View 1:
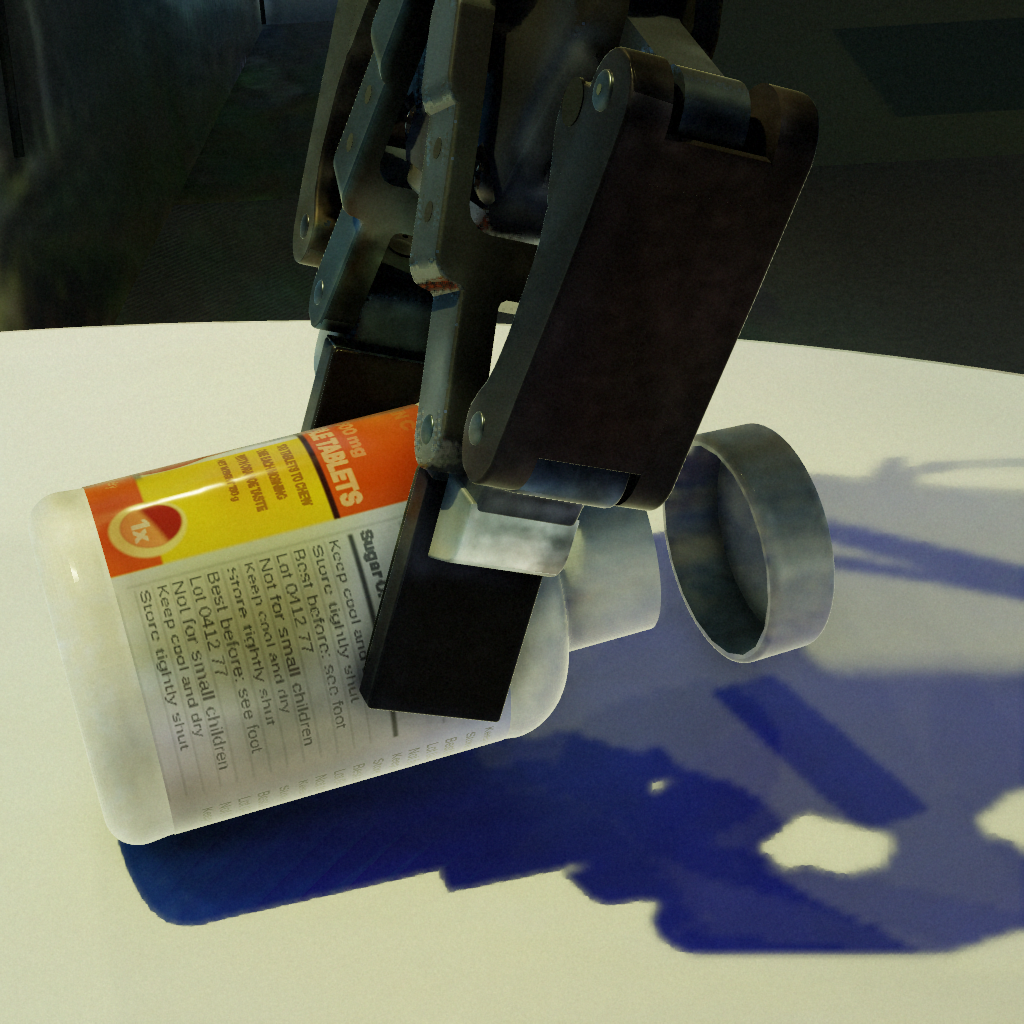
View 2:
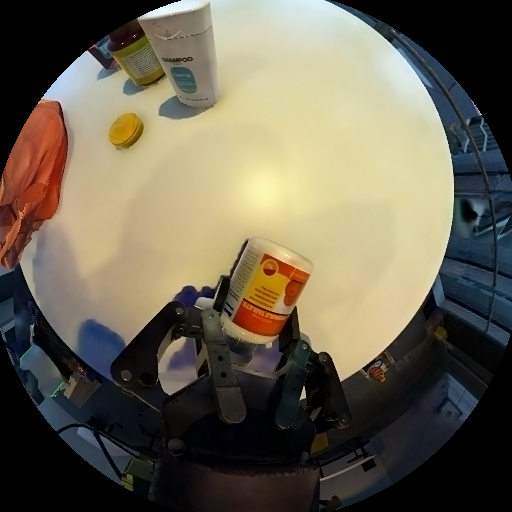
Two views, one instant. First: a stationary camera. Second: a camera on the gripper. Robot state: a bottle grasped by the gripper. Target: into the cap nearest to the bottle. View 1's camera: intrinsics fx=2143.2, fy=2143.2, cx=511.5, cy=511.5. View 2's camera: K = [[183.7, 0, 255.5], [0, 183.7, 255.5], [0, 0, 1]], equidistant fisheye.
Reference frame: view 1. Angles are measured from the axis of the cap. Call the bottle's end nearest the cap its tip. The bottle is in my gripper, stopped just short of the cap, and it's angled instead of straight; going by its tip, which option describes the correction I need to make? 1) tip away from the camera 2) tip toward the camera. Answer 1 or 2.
1

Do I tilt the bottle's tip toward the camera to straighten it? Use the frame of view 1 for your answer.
No.

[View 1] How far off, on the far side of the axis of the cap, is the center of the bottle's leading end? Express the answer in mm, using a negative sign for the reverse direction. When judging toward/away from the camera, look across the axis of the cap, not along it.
-6.2

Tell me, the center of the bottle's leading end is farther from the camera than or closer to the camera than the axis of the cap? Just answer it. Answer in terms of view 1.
closer
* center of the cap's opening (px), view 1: (714, 550)
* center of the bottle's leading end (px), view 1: (621, 527)
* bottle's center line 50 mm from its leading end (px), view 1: (330, 605)
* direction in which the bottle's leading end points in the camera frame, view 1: [0.95, -0.25, 0.21]
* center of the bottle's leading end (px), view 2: (236, 342)
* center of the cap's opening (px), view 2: (233, 350)
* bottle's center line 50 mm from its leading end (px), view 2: (261, 295)
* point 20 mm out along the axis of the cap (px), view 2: (239, 335)
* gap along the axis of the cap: 18.1 mm
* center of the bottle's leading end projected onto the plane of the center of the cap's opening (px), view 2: (231, 356)
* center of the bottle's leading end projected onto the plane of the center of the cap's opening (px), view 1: (718, 503)

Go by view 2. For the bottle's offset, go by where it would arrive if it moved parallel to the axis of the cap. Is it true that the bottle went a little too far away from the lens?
No

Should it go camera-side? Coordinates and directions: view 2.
No.
